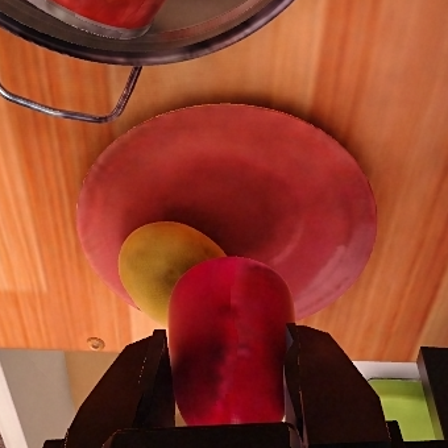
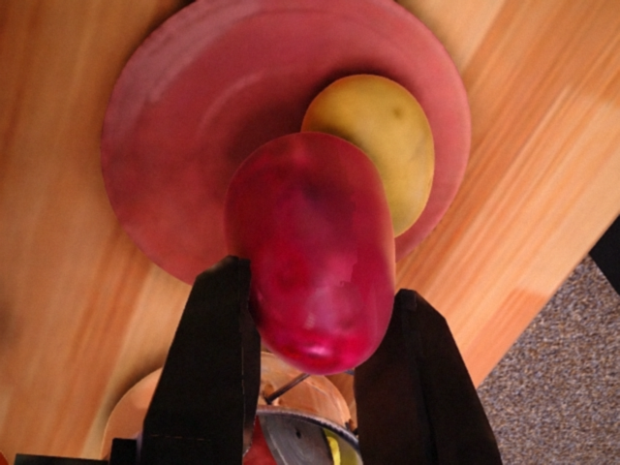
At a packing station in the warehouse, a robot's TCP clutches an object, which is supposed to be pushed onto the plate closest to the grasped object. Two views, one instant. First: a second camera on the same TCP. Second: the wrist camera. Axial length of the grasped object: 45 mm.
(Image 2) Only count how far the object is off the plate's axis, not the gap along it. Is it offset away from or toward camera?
Toward
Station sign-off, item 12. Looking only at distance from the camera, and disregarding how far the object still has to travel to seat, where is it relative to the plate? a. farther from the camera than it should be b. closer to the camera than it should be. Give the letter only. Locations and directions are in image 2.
b
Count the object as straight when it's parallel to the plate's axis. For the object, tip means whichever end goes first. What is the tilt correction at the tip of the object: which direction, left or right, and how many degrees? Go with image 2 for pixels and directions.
Left, 2°
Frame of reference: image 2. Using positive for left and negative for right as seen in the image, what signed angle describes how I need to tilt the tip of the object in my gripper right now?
2°
